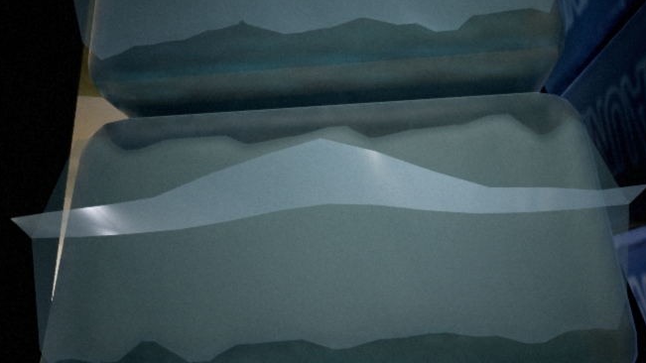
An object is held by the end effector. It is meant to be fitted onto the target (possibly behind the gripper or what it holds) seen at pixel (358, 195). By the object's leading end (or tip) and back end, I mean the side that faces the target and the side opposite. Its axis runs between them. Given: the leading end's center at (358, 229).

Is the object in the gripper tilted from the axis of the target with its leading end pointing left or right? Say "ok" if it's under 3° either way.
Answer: ok
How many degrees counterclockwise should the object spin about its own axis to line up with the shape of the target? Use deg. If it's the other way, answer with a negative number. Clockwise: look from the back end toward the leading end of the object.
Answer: +0.8
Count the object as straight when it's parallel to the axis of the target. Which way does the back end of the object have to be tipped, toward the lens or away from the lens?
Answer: Away from the lens
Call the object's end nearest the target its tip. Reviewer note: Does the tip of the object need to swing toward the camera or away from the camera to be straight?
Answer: The tip needs to swing 5.5° toward the camera.
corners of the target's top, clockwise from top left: (87, 97), (566, 59), (462, 233), (280, 246)
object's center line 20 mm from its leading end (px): (363, 348)
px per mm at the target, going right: 5.5
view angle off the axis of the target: 75.4°
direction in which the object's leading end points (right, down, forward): [-0.05, -0.91, 0.42]
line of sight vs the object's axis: 73.4°
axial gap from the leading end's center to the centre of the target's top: 6 mm
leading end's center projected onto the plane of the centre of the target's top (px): (356, 196)
